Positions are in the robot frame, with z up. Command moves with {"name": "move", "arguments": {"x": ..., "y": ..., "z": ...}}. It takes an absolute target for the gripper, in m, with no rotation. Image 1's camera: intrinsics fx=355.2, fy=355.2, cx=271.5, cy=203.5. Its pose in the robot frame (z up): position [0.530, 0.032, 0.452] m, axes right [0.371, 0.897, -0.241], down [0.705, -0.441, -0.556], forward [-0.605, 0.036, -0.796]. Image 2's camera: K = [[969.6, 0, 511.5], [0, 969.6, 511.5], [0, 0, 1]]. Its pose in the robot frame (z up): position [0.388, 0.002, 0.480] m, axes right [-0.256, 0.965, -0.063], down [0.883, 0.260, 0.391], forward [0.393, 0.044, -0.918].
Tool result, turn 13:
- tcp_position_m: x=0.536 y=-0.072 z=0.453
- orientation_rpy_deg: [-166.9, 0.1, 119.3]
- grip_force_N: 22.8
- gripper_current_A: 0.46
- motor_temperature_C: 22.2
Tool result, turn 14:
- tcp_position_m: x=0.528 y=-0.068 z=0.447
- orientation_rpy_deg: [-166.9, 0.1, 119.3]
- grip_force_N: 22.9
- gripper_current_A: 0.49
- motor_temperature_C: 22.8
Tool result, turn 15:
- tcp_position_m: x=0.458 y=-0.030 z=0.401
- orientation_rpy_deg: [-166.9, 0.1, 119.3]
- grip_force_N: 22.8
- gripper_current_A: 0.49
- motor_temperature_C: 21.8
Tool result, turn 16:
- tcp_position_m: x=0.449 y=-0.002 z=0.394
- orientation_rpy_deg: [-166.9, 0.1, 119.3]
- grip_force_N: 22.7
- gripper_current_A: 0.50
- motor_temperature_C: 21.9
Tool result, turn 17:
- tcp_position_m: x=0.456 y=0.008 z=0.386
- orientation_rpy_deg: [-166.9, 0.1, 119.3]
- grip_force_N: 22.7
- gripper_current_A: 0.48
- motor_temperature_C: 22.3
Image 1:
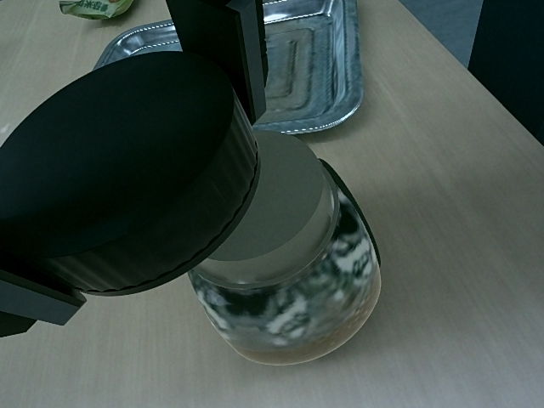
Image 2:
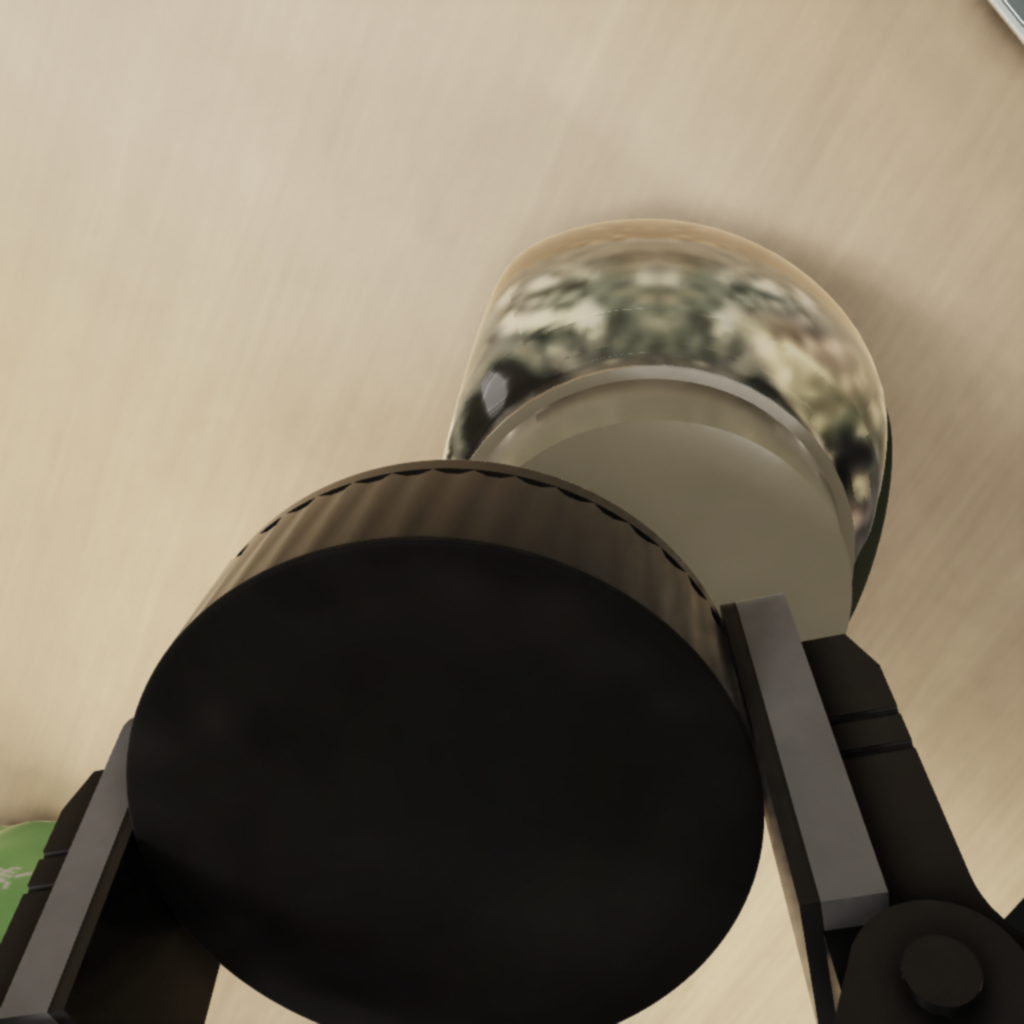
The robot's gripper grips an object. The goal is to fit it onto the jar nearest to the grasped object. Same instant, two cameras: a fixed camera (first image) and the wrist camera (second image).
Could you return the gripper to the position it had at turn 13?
{"name": "move", "arguments": {"x": 0.536, "y": -0.072, "z": 0.453}}
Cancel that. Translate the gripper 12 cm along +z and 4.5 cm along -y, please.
{"name": "move", "arguments": {"x": 0.456, "y": -0.037, "z": 0.506}}
